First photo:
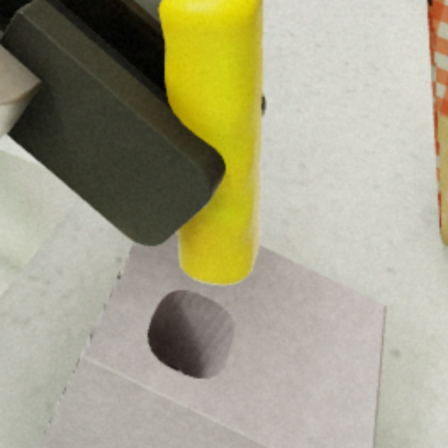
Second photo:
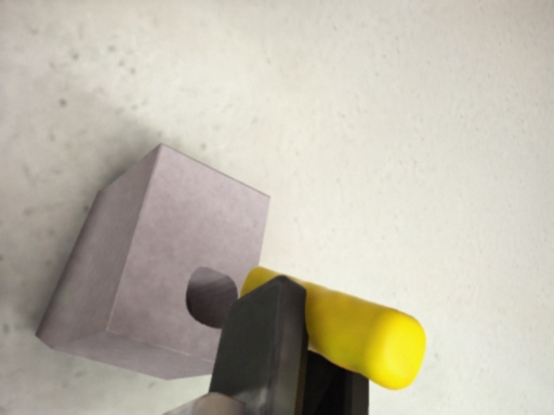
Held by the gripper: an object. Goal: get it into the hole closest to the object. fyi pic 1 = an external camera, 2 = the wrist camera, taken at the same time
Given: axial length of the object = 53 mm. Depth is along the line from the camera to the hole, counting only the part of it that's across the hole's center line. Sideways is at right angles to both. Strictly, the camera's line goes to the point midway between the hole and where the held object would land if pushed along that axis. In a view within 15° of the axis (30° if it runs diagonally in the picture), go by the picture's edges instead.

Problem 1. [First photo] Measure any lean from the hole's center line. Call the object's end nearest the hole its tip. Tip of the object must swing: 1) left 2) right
1
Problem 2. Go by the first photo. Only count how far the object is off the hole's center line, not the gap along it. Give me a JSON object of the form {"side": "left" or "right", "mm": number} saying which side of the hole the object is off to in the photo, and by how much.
{"side": "left", "mm": 2.6}
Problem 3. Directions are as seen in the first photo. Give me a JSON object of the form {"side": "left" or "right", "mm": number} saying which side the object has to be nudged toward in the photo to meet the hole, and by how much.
{"side": "right", "mm": 2.6}
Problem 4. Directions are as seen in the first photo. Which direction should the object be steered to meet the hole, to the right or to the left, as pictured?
It should be steered to the right.
